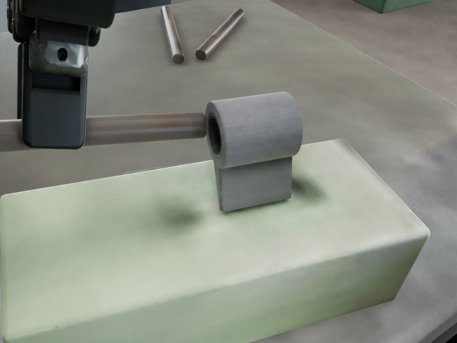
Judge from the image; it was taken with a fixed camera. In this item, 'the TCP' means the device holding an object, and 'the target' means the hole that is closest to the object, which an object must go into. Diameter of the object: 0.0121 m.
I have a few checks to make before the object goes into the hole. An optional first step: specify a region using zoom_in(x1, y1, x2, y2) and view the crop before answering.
zoom_in(110, 50, 260, 200)
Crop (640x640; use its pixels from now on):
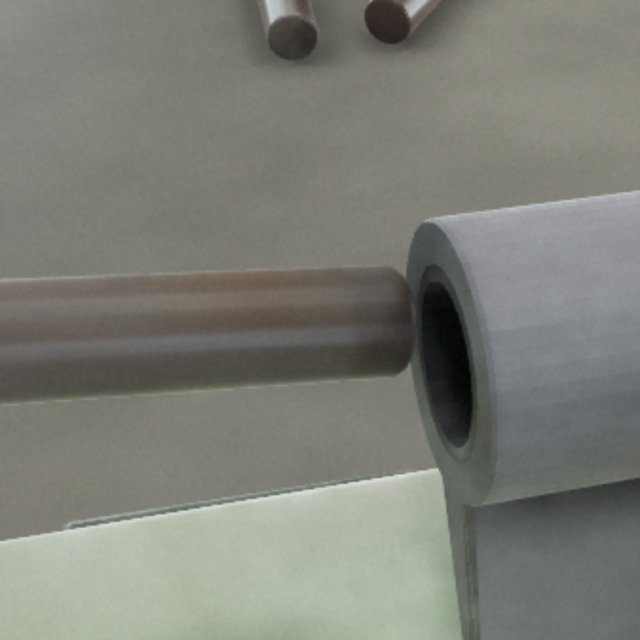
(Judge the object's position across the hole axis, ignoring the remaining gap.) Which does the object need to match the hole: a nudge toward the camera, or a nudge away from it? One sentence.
It needs a nudge toward the camera.
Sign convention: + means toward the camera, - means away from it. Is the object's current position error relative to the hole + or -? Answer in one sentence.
The error is -.
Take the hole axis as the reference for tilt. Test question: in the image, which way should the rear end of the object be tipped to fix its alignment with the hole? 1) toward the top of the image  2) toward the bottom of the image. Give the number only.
2
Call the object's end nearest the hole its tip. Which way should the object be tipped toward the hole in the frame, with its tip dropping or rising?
rising
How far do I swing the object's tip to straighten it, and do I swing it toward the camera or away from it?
11.0°, toward the camera
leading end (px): (395, 320)
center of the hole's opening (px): (445, 364)
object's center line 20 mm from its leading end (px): (219, 330)
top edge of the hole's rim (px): (433, 279)
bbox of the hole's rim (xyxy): [421, 279, 472, 447]
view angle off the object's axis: 65.1 degrees
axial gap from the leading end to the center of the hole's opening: 3.2 mm
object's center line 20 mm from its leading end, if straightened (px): (212, 347)
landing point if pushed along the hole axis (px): (424, 316)
